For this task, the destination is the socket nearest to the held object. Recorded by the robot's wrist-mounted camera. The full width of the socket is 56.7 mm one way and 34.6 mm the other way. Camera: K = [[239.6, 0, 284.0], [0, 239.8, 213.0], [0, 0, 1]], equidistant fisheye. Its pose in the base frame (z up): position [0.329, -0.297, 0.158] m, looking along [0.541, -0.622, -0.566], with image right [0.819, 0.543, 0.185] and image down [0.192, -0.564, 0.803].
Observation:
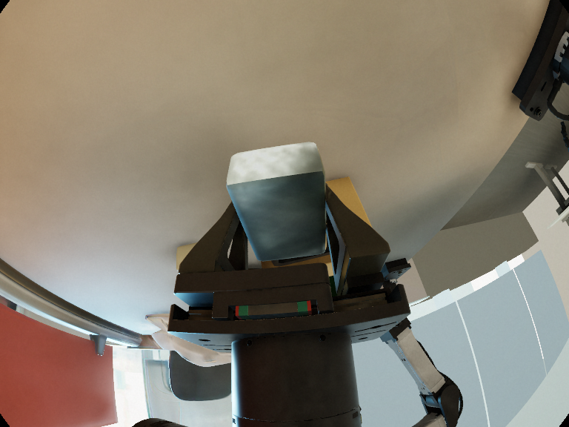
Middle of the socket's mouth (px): (304, 239)
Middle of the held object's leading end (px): (290, 243)
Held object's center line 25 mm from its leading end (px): (286, 223)
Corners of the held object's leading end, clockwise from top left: (258, 232), (319, 224), (325, 254), (258, 262)
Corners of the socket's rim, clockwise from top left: (270, 230), (329, 216), (340, 249), (276, 264)
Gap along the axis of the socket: 17.3 mm
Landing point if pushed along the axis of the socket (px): (292, 251)
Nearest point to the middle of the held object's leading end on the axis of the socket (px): (303, 230)
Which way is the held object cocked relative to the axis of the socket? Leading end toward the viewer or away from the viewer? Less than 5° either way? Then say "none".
Toward
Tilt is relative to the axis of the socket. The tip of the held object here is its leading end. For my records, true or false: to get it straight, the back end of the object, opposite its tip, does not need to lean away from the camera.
True
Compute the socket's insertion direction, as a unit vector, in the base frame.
[0.66, -0.75, 0.00]
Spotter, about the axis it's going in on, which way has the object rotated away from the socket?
Clockwise
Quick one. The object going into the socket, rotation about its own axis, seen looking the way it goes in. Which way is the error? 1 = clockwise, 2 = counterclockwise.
1
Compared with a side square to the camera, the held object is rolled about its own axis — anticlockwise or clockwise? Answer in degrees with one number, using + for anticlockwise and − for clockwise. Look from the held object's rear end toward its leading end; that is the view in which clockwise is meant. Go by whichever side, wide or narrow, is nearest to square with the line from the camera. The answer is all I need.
-6
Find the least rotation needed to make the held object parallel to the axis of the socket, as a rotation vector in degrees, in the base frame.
[6, 5, 1]
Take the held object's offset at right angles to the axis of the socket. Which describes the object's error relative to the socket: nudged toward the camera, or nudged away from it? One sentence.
It's nudged toward the camera.
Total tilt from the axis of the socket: 8°
